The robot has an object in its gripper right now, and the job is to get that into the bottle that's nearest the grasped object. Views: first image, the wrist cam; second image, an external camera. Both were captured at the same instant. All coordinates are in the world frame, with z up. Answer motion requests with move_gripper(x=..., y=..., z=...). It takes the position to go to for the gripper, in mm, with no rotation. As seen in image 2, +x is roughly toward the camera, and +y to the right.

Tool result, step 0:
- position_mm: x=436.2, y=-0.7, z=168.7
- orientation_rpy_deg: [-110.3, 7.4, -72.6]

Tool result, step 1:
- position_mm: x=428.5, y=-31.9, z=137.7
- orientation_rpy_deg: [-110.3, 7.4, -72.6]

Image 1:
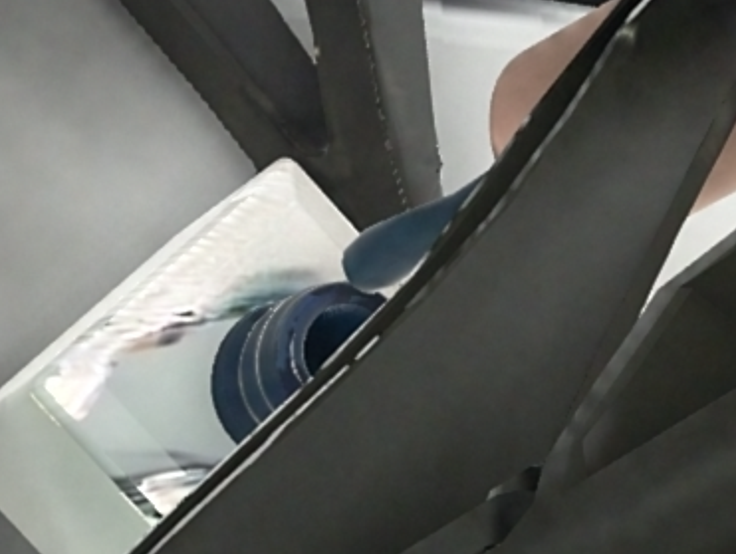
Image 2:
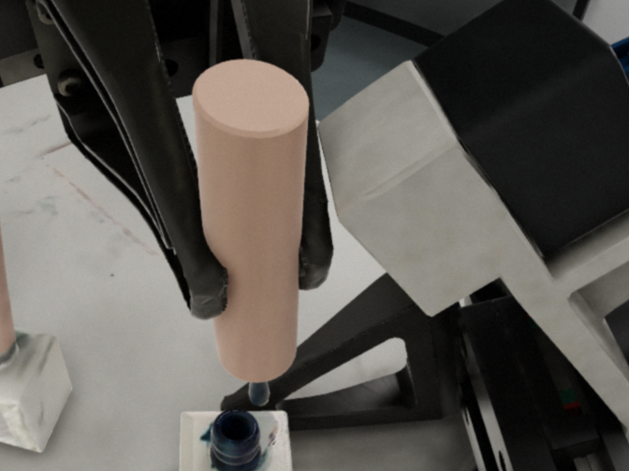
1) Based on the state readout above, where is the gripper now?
x=428.5, y=-31.9, z=137.7
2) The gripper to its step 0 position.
move_gripper(x=436.2, y=-0.7, z=168.7)
